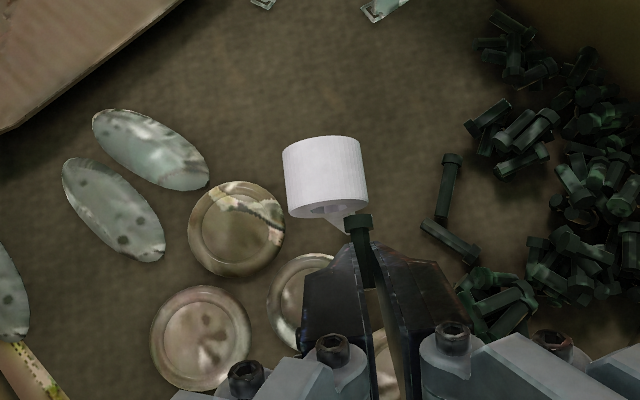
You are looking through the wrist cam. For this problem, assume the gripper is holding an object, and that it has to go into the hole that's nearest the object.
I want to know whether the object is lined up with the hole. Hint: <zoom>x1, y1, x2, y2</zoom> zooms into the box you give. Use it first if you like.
<zoom>270, 160, 420, 310</zoom>
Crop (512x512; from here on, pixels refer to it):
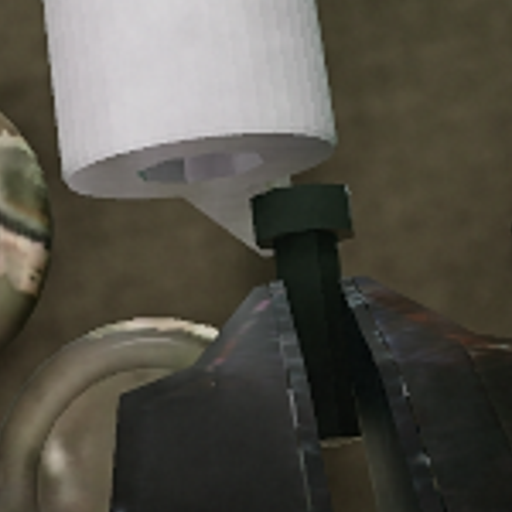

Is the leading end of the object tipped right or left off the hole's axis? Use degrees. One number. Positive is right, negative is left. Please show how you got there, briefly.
Leading end at [299, 195]
20 mm back along its center line: [327, 423]
If it were straight, that would be at [333, 423]
The difference has a component of 6.2 px left
At about 11.74 px/mm, that's 6.2 / 11.74 = 0.5 mm
Its rear end leans asin(0.5 / 20) = 1° that way, so its leading end points right
Answer: +1

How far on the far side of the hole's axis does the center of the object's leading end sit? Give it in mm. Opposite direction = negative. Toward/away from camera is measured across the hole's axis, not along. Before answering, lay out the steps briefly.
Leading end at [299, 195], hole at [200, 168]
Gap along the axis ≈ 4.2 mm
Pushed straight in, it lands at [293, 149]
Its miss has a component of 5.2 px to the near side
Scale that way ≈ 2.32 px/mm
Offset = 5.2 / 2.32 = 2.2 mm
Answer: -2.2

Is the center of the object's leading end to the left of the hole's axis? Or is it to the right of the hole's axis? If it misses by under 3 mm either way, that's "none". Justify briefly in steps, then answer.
Leading end at [299, 195], hole at [200, 168]
Gap along the axis ≈ 4.2 mm
Pushed straight in, it lands at [293, 149]
Its miss has a component of 94.0 px right
Scale that way ≈ 11.12 px/mm
Offset = 94.0 / 11.12 = 8.5 mm
Answer: Right
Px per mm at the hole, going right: 11.0
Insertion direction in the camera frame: [-0.12, -0.97, 0.23]
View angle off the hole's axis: 78°
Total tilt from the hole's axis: 2°
